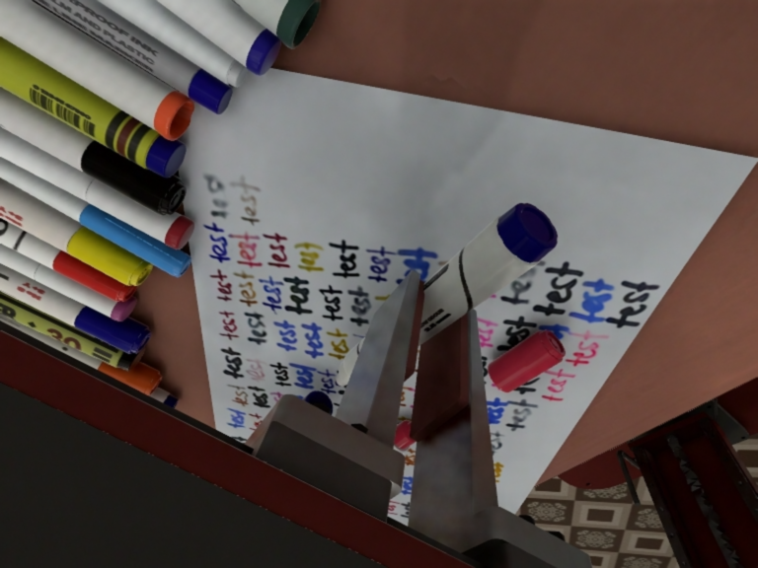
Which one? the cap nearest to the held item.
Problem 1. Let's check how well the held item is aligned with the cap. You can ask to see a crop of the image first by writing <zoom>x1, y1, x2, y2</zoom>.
<zoom>290, 340, 390, 440</zoom>
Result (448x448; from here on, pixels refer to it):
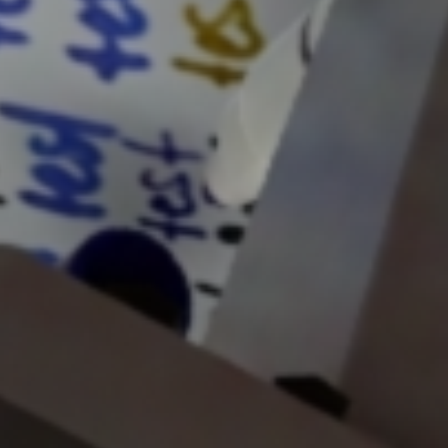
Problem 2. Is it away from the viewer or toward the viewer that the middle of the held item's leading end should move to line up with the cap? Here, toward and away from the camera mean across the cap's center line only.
toward
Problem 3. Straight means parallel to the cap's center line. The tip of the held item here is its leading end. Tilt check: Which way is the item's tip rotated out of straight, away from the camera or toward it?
The tip is rotated 15.9° away from the camera.
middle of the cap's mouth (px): (135, 290)
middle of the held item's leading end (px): (208, 197)
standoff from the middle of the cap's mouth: 16 mm
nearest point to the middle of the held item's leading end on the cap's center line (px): (215, 227)
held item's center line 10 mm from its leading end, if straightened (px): (259, 155)
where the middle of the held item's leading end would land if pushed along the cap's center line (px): (129, 261)
